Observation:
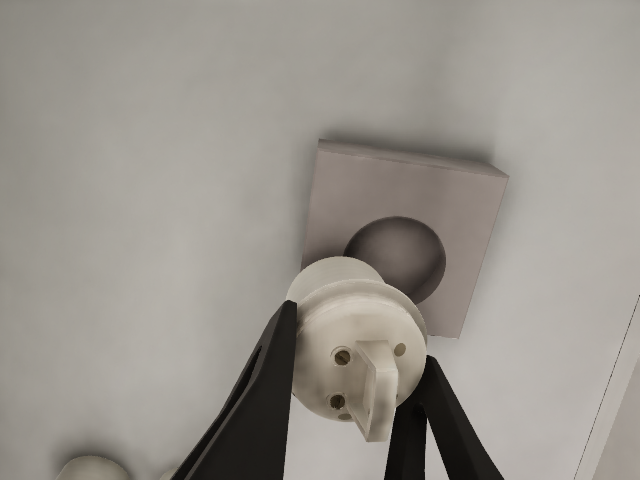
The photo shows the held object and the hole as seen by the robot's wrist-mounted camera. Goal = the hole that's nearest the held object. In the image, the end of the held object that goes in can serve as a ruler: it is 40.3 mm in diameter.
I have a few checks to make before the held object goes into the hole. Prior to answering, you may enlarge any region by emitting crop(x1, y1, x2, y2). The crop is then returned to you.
crop(100, 100, 480, 480)
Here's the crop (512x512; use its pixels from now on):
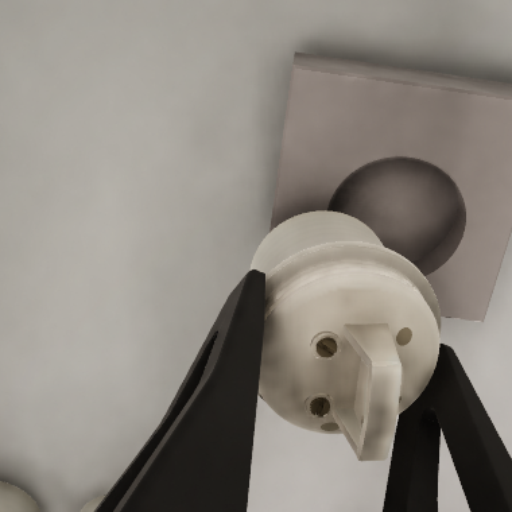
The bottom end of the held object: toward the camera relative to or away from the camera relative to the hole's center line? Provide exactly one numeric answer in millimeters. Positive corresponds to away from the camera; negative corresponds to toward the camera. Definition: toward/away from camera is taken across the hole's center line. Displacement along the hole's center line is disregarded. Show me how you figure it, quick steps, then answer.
Leading end at [318, 274], hole at [395, 222]
Gap along the axis ≈ 9.5 mm
Pushed straight in, it lands at [318, 258]
Its miss has a component of 24.1 px away from the camera
Scale that way ≈ 2.98 px/mm
Offset = 24.1 / 2.98 = 8.1 mm
Answer: 8.1
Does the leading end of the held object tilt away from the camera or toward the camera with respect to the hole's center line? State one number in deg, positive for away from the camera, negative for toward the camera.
1
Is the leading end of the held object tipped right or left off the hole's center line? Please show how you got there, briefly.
Leading end at [318, 274]
50 mm back along its center line: [358, 387]
If it were straight, that would be at [320, 395]
The difference has a component of 38.1 px right
At about 4.77 px/mm, that's 38.1 / 4.77 = 8.0 mm
Its tail end leans asin(8.0 / 50) = 9° that way, so its leading end points left
Answer: left
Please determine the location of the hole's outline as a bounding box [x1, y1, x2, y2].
[326, 156, 466, 283]
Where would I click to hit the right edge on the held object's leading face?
[385, 259]
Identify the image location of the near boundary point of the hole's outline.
[387, 157]
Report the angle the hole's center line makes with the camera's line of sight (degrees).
26°
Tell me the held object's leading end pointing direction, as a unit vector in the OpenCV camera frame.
[-0.13, -0.34, 0.93]
